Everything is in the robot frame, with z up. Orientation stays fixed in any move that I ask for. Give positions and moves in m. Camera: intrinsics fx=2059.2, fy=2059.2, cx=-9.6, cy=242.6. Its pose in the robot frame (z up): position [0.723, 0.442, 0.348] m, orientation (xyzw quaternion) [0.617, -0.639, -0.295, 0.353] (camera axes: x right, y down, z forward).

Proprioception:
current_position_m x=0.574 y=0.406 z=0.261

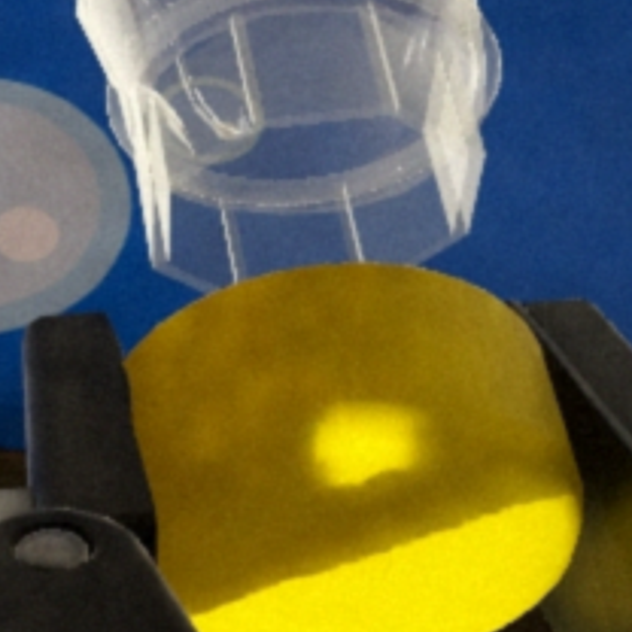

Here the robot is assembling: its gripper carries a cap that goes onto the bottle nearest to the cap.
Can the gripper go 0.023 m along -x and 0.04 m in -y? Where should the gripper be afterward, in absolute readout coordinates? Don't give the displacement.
x=0.551 y=0.366 z=0.261
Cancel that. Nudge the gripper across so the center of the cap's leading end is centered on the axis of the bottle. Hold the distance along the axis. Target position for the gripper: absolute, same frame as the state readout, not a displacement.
x=0.571 y=0.402 z=0.261
